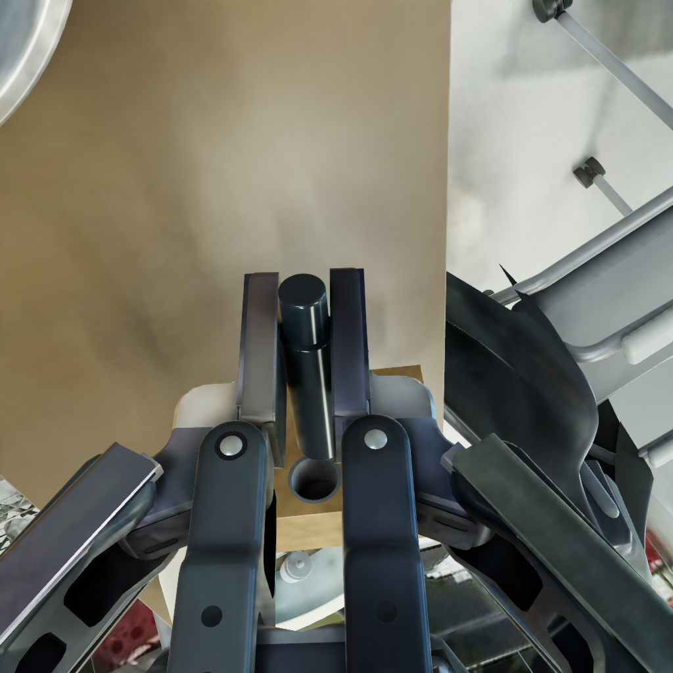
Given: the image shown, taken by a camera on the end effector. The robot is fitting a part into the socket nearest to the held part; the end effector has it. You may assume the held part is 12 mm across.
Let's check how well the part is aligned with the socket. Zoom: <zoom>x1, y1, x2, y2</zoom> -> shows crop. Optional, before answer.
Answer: <zoom>210, 380, 470, 640</zoom>
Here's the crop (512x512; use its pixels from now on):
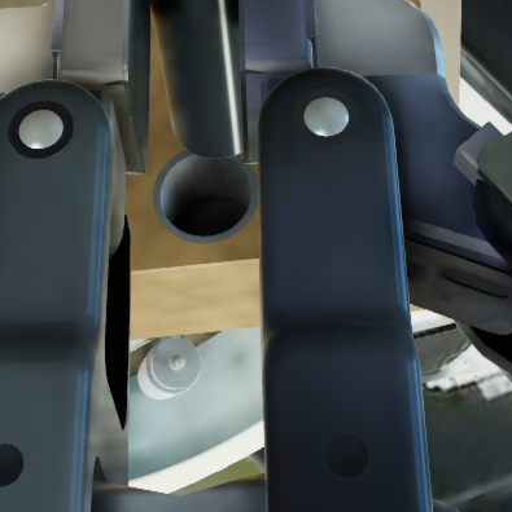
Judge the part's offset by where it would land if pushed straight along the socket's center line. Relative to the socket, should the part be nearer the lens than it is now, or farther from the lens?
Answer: Farther
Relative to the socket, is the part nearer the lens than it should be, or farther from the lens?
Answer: Nearer
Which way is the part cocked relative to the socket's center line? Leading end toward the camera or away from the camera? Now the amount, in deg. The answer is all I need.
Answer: toward, 4°
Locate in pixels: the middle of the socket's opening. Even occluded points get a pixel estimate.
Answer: (205, 193)
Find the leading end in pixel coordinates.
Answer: (218, 119)
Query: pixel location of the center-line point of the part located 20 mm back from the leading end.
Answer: (206, 26)
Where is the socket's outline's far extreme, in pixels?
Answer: (198, 153)
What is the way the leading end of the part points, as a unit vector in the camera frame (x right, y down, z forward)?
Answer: [0.05, 0.65, 0.75]
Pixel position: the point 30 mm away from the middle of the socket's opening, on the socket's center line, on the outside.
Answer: (186, 90)
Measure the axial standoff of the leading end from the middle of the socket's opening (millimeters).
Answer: 30.5 mm
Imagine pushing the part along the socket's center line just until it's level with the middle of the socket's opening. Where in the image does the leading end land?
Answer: (235, 221)
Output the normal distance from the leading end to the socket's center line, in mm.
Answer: 6.3 mm
